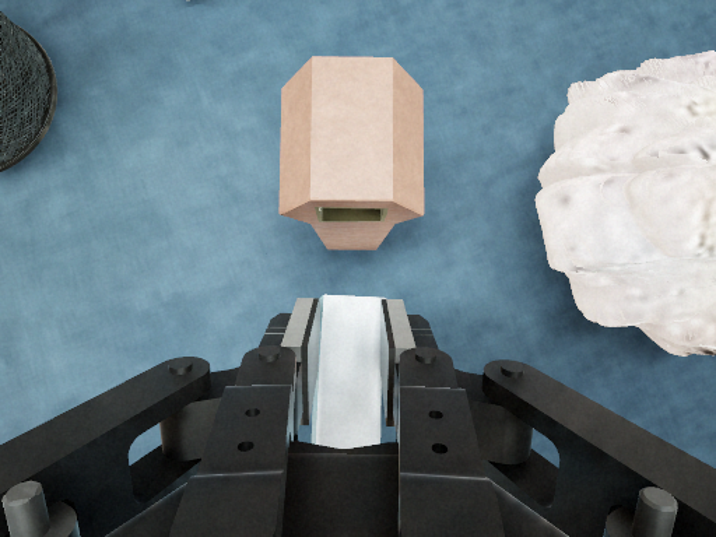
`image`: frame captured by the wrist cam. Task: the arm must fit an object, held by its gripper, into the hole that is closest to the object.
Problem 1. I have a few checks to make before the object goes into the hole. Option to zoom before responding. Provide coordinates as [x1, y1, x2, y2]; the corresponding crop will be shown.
[210, 170, 530, 490]
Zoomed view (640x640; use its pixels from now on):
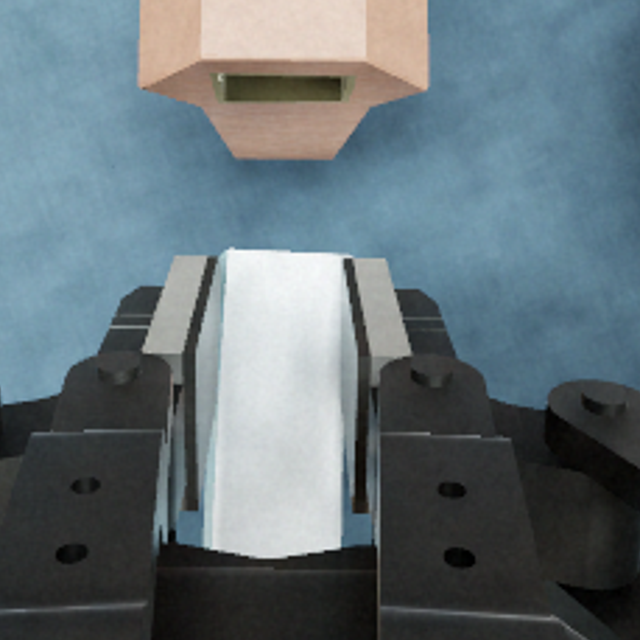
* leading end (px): (280, 257)
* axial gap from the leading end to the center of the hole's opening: 28 mm
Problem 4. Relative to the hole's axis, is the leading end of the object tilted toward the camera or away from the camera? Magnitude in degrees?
away, 12°
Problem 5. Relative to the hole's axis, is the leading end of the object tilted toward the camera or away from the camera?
away
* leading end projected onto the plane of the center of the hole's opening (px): (281, 89)
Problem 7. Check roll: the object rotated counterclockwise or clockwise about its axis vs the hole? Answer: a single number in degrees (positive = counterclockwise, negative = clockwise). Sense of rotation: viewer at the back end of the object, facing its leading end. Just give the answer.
-11
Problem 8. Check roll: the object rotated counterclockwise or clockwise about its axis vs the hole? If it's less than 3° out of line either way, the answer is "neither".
clockwise
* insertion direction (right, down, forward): [0.00, -0.99, 0.11]
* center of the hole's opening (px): (283, 89)
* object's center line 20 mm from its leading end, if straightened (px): (279, 382)
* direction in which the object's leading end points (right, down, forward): [0.00, -0.95, 0.31]
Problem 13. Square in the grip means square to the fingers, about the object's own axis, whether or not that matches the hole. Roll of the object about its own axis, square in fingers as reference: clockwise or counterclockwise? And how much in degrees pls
clockwise, 11°
